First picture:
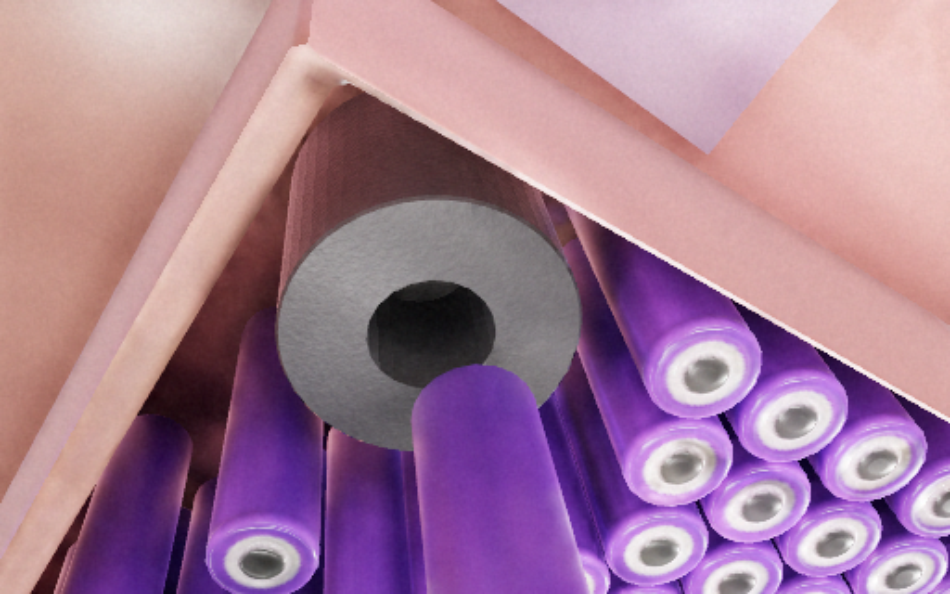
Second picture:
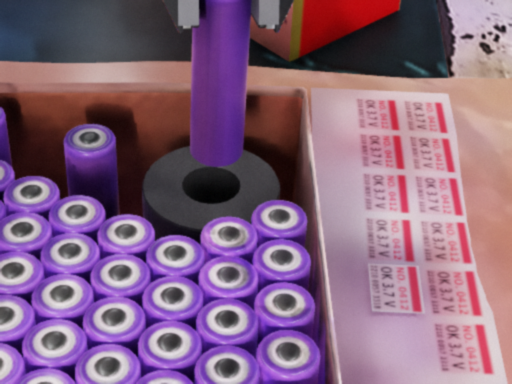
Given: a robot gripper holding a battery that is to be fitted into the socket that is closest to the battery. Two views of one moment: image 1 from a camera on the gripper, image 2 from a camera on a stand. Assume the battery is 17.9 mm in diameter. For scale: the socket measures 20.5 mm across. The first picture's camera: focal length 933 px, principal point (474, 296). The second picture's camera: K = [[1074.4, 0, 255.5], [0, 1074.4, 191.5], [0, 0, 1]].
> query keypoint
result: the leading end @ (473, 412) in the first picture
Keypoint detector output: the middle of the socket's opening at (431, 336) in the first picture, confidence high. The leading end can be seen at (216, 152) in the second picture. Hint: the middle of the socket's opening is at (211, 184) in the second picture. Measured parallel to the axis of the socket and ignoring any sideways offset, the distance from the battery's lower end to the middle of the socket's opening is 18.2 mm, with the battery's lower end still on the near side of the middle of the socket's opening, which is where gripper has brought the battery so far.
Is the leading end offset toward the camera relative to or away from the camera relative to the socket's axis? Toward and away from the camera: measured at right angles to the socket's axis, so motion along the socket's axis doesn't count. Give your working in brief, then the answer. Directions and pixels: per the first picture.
The first picture: leading end at (473, 412), socket at (431, 336)
The second picture: leading end at (216, 152), socket at (211, 184)
Let g be the gap along the axis, d the offset away from the first picture's camera, and s the offset to the right in the first picture
s ≈ 4.4 mm
In the first picture it looks 11.6 mm out along the axis: 0.57 g + 0.82 d - 0.02 s = 11.6
In the second picture it looks 11.2 mm out along the axis: 0.77 g - 0.41 d - 0.48 s = 11.2
Solving: g = 18.2 mm, d = 1.6 mm
=> Away

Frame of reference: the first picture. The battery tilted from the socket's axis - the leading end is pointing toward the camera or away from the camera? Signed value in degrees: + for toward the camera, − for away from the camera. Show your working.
If it were straight, the battery would be seen about 39° from end-on
It's seen about 38° from end-on
Its rear end leans 39 - 38 = 1° toward the camera, so its leading end points away from the camera
=> -1
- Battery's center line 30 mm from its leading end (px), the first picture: (503, 570)
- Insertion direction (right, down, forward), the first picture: [-0.12, -0.53, 0.84]
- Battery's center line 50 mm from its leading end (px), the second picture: (221, 23)
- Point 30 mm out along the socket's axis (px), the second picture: (212, 115)
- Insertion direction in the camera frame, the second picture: [-0.04, 0.77, 0.64]
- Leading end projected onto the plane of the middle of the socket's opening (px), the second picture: (215, 193)
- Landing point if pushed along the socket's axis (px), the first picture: (460, 340)
